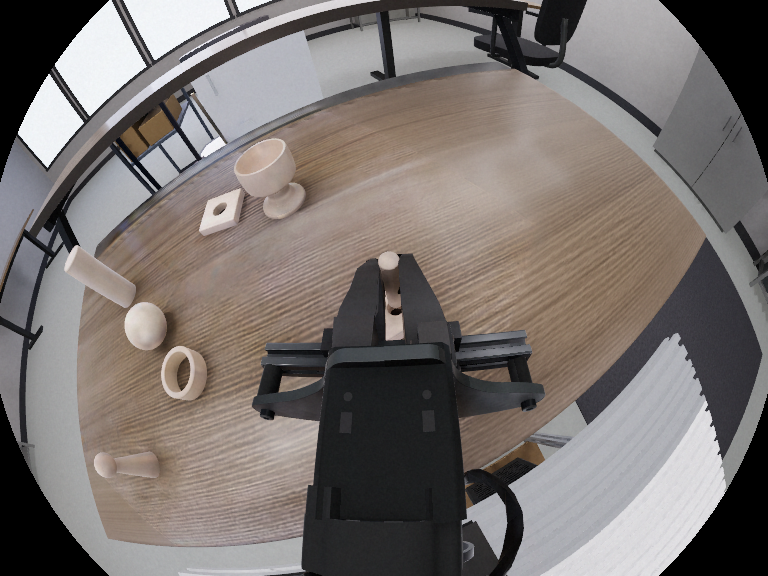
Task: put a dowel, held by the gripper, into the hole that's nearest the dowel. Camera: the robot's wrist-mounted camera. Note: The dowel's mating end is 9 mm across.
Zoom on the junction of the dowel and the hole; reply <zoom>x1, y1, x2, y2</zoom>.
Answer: <zoom>340, 240, 440, 340</zoom>
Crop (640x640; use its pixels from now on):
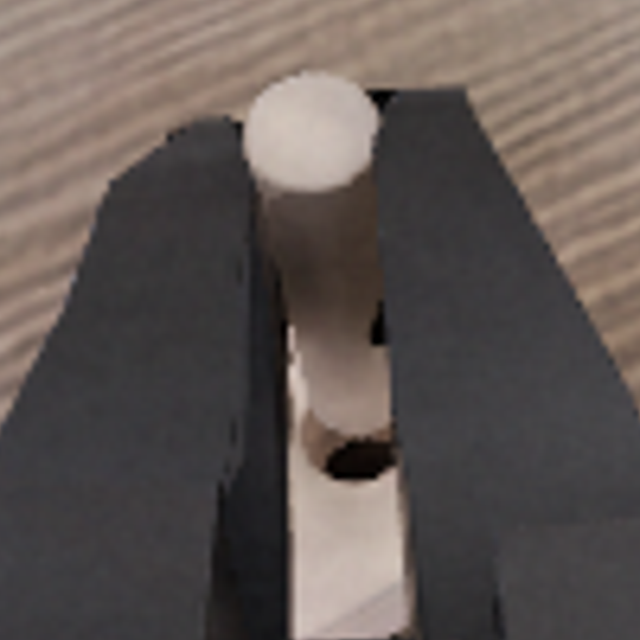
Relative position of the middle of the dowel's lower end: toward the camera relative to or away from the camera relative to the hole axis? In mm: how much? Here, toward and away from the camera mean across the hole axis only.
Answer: away, 2 mm
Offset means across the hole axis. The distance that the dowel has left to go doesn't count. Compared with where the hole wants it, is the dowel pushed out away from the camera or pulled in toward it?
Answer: Pushed out
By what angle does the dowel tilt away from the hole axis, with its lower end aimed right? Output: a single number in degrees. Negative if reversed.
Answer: -0.2
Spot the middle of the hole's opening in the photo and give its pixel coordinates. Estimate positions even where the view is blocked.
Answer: (355, 429)
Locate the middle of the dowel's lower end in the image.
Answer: (356, 389)
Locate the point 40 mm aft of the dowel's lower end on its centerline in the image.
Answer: (318, 189)
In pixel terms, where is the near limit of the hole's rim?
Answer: (365, 480)
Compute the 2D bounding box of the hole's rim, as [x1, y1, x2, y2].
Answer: [300, 379, 409, 481]
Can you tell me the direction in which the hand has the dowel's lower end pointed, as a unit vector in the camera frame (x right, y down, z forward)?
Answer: [0.10, 0.39, 0.92]
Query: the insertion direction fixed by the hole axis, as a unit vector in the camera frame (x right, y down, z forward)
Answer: [0.11, 0.42, 0.90]
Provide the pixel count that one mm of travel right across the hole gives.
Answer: 10.9
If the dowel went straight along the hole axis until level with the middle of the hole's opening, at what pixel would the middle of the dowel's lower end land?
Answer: (359, 405)
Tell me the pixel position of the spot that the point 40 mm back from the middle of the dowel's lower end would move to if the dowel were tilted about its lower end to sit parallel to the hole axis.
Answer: (312, 171)
